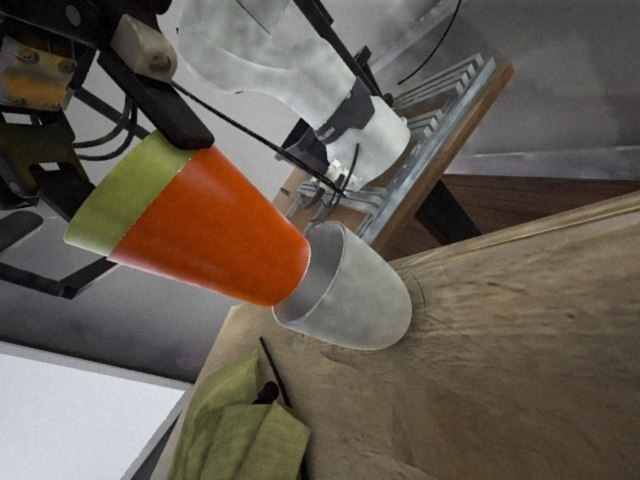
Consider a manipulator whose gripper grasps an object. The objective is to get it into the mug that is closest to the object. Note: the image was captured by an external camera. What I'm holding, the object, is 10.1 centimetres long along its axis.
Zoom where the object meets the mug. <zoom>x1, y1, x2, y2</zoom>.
<zoom>90, 130, 400, 440</zoom>
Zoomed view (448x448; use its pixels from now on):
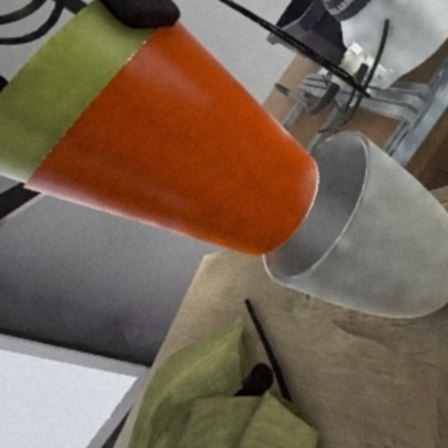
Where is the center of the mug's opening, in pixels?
(310, 198)
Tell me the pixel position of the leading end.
(278, 202)
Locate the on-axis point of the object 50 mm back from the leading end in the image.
(194, 150)
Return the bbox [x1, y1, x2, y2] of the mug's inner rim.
[265, 134, 365, 276]
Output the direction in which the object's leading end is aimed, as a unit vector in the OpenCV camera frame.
[0.63, 0.54, 0.56]
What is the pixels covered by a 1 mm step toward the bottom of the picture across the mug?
1.8
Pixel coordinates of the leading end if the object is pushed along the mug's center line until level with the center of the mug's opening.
(303, 215)
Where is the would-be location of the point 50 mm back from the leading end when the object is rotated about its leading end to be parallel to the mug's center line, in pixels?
(188, 153)
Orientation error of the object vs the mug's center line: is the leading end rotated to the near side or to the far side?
Far side
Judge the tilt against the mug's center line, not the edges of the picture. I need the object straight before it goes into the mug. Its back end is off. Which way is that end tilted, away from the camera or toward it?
Toward the camera.
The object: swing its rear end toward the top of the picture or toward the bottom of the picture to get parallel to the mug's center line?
Down
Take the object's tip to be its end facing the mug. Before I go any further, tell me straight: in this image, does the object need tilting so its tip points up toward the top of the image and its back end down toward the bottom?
Yes
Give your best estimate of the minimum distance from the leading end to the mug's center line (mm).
10.1 mm
